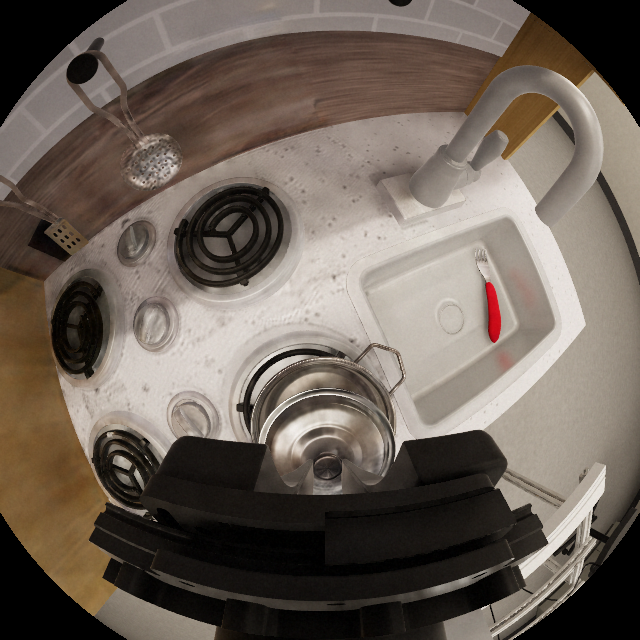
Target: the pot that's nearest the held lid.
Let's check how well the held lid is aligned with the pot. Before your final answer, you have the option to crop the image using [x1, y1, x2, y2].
[140, 230, 470, 560]
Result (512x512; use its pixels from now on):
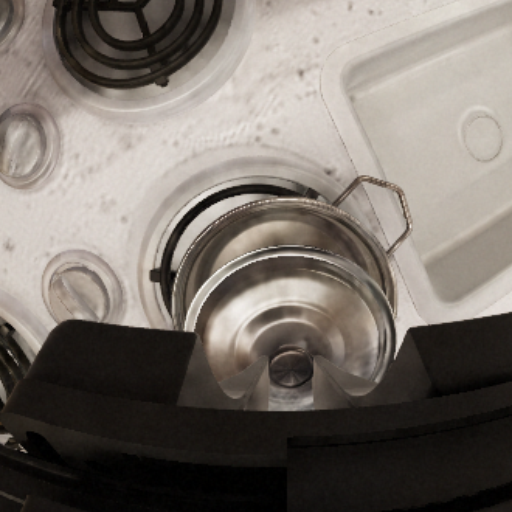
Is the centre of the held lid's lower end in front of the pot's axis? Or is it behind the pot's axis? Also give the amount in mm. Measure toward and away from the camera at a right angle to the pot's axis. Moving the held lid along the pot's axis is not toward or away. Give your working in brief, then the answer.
Leading end at [290, 347], pot at [286, 311]
Gap along the axis ≈ 5.8 mm
Pushed straight in, it lands at [289, 342]
Its miss has a component of 31.0 px away from the viewer
Scale that way ≈ 2.1 px/mm
Offset = 31.0 / 2.1 = 14.8 mm
=> 14.8 mm behind
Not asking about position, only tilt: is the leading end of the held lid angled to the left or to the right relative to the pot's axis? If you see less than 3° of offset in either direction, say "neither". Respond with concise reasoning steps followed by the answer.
Leading end at [290, 347]
20 mm back along its center line: [290, 367]
If it were straight, that would be at [294, 367]
The difference has a component of 3.7 px to the left
At about 2.68 px/mm, that's 3.7 / 2.68 = 1.4 mm
Its back end leans asin(1.4 / 20) = 4° that way, so its leading end points to the right
=> Right
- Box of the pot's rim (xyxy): [175, 201, 394, 405]
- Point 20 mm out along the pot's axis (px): [290, 327]
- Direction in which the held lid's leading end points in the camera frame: [0.02, 0.12, 0.99]
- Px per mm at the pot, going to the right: 2.3
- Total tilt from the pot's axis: 4°
